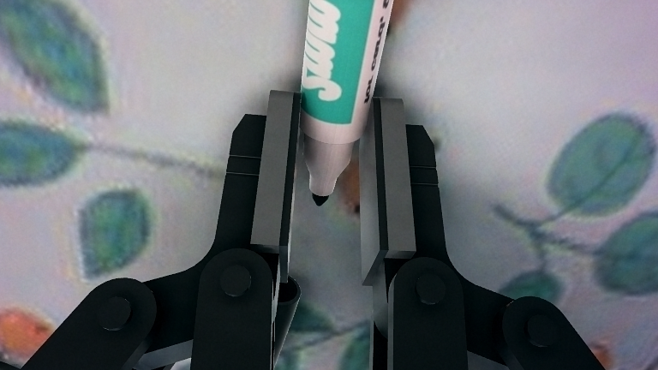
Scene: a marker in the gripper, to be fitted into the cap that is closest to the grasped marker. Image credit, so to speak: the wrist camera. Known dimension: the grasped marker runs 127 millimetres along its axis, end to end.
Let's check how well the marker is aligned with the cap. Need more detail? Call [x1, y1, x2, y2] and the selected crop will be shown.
[170, 40, 440, 310]
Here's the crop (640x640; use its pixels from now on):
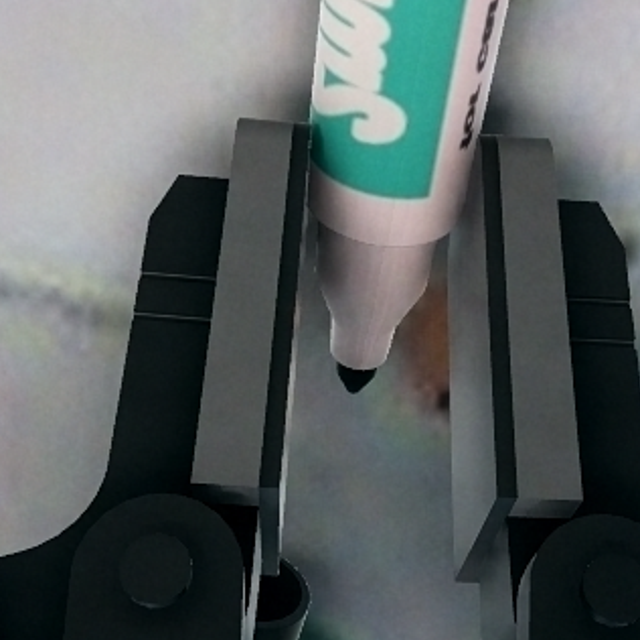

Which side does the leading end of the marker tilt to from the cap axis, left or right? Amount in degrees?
right, 7°

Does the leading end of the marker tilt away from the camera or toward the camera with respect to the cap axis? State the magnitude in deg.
away, 15°

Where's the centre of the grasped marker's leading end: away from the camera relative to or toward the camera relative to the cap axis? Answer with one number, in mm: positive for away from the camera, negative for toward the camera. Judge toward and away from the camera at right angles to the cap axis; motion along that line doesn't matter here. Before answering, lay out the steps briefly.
Leading end at (353, 388), cap at (252, 584)
Gap along the axis ≈ 29.3 mm
Pushed straight in, it lands at (291, 581)
Its miss has a component of 14.7 px away from the camera
Scale that way ≈ 5.16 px/mm
Offset = 14.7 / 5.16 = 2.8 mm
Answer: 2.8
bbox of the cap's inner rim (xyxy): [201, 551, 301, 621]
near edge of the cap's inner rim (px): (241, 618)
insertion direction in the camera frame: [-0.28, 0.85, 0.44]
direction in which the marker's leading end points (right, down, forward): [-0.13, 0.74, 0.66]
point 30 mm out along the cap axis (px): (313, 383)
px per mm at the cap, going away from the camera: 5.3
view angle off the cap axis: 50°
